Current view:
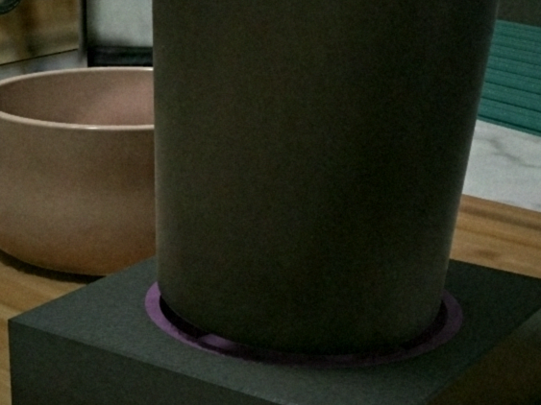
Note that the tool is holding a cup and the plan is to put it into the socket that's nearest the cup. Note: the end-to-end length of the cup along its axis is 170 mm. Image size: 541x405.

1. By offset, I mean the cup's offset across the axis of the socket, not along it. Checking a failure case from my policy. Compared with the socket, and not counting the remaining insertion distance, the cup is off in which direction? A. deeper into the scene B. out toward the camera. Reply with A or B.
B
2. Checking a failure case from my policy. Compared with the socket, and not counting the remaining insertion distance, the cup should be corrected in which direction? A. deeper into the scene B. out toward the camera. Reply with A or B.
A
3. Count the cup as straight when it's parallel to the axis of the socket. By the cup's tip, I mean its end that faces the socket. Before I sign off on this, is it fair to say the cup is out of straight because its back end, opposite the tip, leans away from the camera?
No
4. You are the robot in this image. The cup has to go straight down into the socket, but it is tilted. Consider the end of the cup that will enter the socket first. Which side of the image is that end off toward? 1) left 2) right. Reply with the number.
1
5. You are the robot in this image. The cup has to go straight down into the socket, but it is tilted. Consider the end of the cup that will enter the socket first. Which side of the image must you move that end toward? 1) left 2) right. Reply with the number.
2
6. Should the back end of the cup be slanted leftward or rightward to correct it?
It should be slanted leftward.
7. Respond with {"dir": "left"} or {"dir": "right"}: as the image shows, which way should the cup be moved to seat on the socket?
{"dir": "right"}
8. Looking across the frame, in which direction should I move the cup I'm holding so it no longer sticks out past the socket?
To the right.
